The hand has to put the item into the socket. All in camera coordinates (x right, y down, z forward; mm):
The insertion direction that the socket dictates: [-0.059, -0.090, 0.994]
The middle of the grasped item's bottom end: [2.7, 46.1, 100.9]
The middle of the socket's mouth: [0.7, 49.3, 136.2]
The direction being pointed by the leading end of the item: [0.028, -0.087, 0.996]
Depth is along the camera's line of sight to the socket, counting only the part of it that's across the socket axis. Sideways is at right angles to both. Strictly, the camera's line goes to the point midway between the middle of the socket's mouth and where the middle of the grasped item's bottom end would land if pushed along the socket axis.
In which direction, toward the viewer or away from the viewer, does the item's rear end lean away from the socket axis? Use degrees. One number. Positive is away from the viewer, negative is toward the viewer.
-1
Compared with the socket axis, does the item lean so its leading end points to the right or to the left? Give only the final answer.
Right
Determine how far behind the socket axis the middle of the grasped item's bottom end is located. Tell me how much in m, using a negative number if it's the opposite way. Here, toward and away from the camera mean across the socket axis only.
-0.0063
